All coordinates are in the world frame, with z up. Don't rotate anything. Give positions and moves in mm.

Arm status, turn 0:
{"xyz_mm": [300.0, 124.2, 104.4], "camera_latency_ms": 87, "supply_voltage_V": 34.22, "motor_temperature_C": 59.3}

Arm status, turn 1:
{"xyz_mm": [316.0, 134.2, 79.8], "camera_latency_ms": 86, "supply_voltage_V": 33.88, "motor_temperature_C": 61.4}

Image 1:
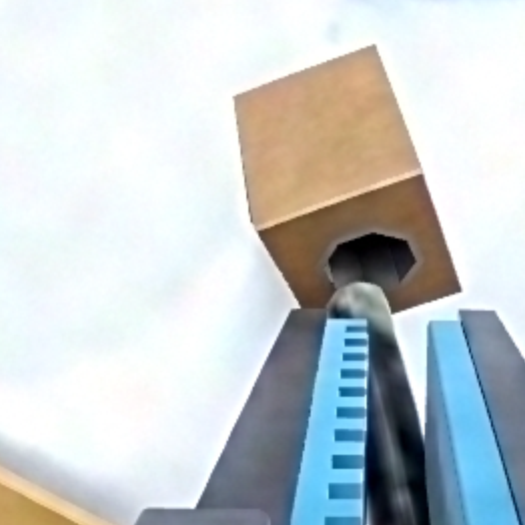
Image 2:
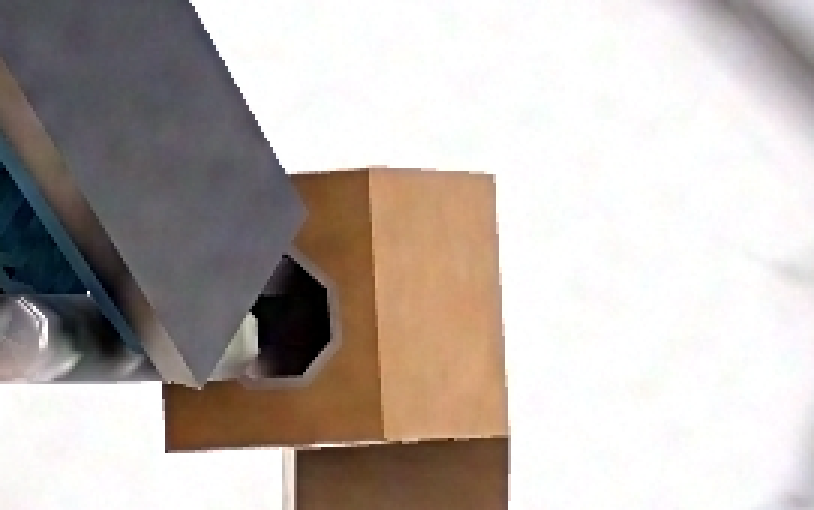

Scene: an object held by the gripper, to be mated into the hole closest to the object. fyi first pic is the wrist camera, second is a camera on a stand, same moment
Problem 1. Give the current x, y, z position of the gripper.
[316.0, 134.2, 79.8]

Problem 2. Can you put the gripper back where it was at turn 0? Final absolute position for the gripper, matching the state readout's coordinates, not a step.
[300.0, 124.2, 104.4]

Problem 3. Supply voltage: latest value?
33.88 V
